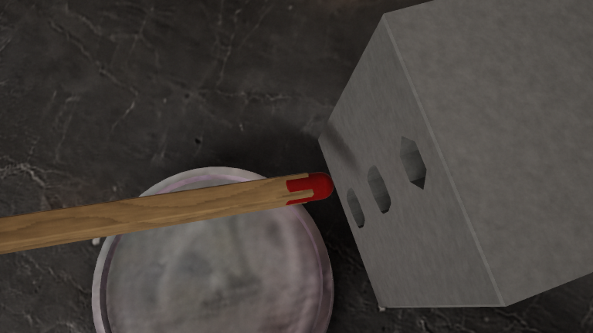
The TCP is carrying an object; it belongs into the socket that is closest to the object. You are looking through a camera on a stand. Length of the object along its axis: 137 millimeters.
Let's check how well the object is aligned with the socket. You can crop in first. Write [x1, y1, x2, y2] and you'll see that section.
[220, 60, 440, 280]
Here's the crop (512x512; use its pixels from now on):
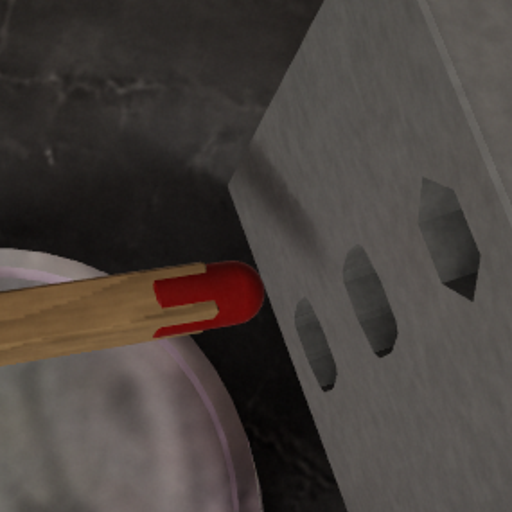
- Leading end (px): (261, 288)
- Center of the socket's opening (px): (369, 301)
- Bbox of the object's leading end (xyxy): [249, 262, 273, 313]
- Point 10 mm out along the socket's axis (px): (286, 329)
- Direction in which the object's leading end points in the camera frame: [0.92, -0.13, 0.37]
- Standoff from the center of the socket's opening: 10.6 mm
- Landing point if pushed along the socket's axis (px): (347, 260)
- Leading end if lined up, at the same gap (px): (281, 330)

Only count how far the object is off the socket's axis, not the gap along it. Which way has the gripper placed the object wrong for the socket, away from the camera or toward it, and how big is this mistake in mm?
Away from the camera, 2.7 mm.

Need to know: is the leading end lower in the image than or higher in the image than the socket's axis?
Higher

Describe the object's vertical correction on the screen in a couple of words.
Move it down

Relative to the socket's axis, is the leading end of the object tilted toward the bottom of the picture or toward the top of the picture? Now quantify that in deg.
8° down

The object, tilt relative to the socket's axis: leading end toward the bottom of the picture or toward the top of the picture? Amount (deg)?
8° down

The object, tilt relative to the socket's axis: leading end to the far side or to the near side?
Far side
